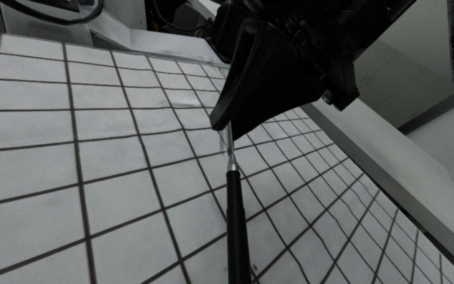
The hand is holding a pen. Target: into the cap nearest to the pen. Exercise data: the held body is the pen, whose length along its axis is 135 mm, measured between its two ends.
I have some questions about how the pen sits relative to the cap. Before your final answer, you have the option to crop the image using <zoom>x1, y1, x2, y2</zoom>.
<zoom>190, 110, 290, 210</zoom>
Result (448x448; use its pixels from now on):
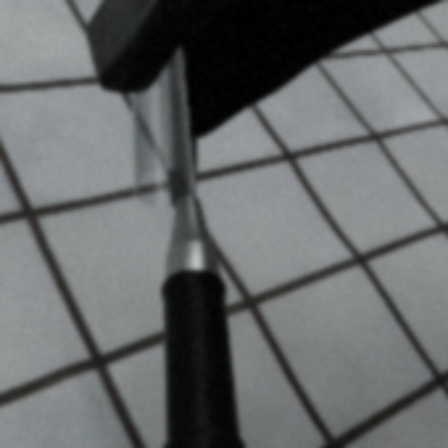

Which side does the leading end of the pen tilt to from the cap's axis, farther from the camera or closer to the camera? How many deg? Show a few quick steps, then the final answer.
If it were straight, the pen would be seen about 52° from end-on
It's seen about 48° from end-on
Its tail end leans 52 - 48 = 4° closer to the camera, so its leading end points farther from the camera
Answer: 4° farther

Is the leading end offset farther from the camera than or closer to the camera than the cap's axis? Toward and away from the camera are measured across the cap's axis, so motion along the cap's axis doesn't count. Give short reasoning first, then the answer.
Leading end at [187, 201], cap at [164, 189]
Gap along the axis ≈ 6.8 mm
Pushed straight in, it lands at [184, 166]
Its miss has a component of 21.2 px closer to the camera
Scale that way ≈ 4.11 px/mm
Offset = 21.2 / 4.11 = 5.2 mm
Answer: Closer
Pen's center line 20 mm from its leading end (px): [195, 318]
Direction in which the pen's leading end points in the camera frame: [-0.03, -0.69, 0.73]
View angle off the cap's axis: 51°
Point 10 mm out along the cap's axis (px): [167, 241]
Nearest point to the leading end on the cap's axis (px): [166, 224]
